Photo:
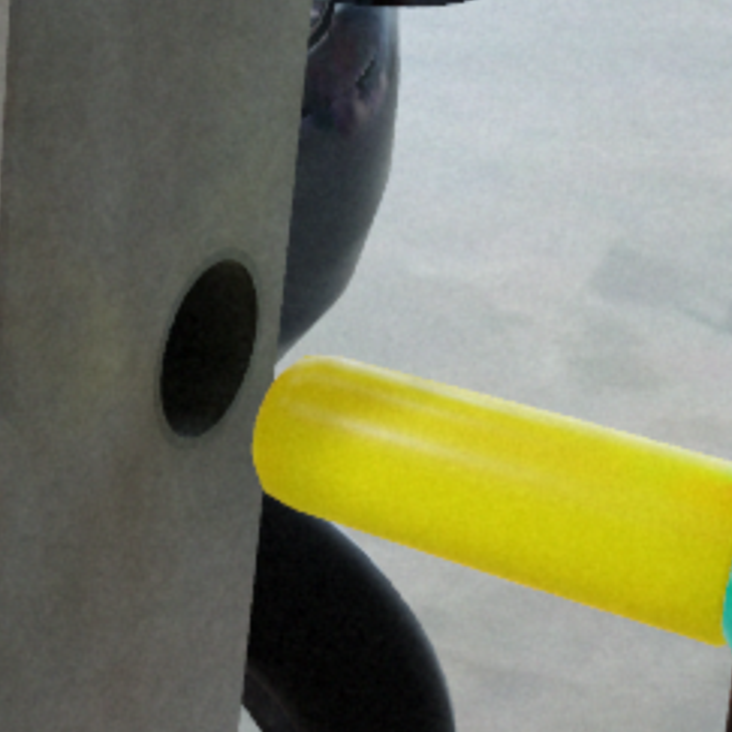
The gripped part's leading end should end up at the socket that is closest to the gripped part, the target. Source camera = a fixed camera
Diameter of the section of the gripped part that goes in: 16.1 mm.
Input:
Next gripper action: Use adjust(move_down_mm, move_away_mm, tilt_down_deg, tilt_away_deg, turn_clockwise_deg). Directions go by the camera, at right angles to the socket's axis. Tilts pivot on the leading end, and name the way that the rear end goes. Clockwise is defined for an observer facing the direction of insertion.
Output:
adjust(-5.0, 7.8, 0, -1, 0)
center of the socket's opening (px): (210, 349)
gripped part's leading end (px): (274, 419)
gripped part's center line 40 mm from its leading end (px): (655, 533)
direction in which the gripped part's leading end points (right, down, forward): [-0.91, -0.25, 0.32]

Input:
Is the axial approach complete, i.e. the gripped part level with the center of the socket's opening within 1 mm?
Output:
no
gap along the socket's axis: 13.0 mm
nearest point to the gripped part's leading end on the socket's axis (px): (320, 380)
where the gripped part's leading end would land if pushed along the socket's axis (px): (161, 386)
